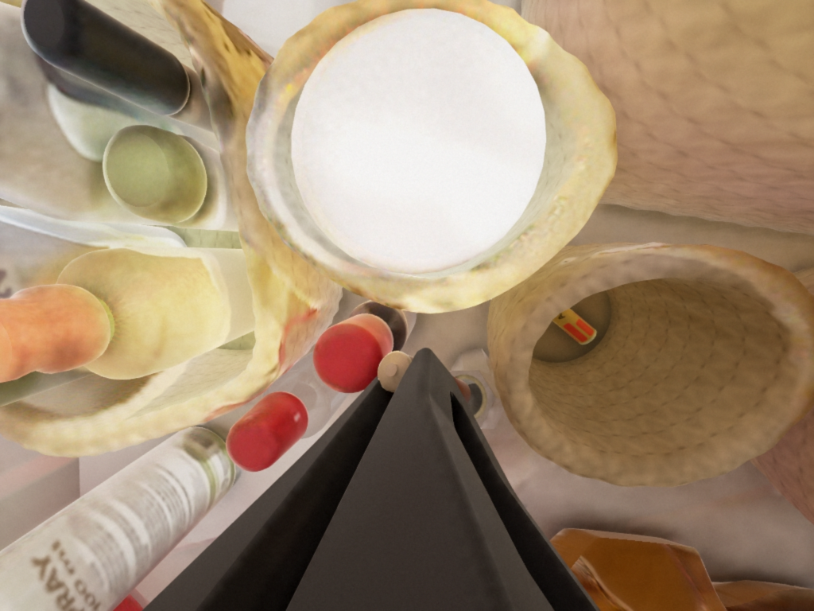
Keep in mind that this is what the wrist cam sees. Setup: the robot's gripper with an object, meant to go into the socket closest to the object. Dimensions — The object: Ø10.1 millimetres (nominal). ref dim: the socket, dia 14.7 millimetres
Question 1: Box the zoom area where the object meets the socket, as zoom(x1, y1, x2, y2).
zoom(430, 330, 530, 430)
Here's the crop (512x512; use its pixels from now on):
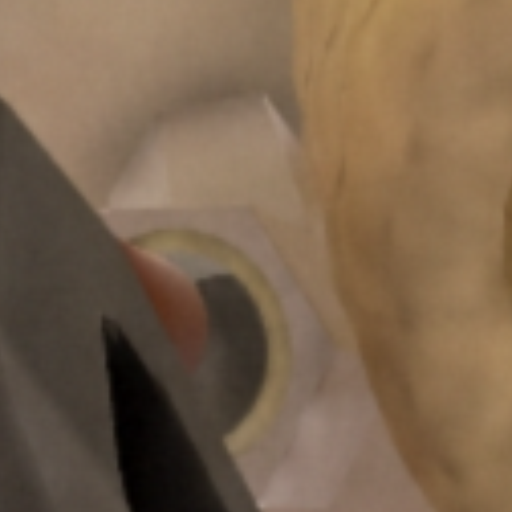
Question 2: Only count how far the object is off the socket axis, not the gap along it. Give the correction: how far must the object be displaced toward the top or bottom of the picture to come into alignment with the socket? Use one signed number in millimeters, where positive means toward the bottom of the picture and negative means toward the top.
+1 mm
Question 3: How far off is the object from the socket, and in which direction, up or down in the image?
1 mm up
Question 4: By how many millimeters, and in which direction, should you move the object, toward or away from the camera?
2 mm away from the camera
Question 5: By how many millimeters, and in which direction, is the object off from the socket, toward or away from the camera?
2 mm toward the camera
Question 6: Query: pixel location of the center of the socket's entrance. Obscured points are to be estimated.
[174, 348]
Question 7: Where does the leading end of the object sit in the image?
[142, 329]
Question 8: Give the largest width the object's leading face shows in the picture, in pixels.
149 px
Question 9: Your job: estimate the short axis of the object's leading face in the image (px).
135 px
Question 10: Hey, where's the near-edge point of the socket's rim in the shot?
[267, 373]
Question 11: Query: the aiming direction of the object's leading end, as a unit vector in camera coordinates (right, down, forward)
[0.50, 0.37, 0.78]
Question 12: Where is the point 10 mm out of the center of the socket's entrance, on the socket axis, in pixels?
[126, 335]
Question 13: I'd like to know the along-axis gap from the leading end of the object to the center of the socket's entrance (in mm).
12 mm
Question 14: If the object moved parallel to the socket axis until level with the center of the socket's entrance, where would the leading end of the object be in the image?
[197, 345]
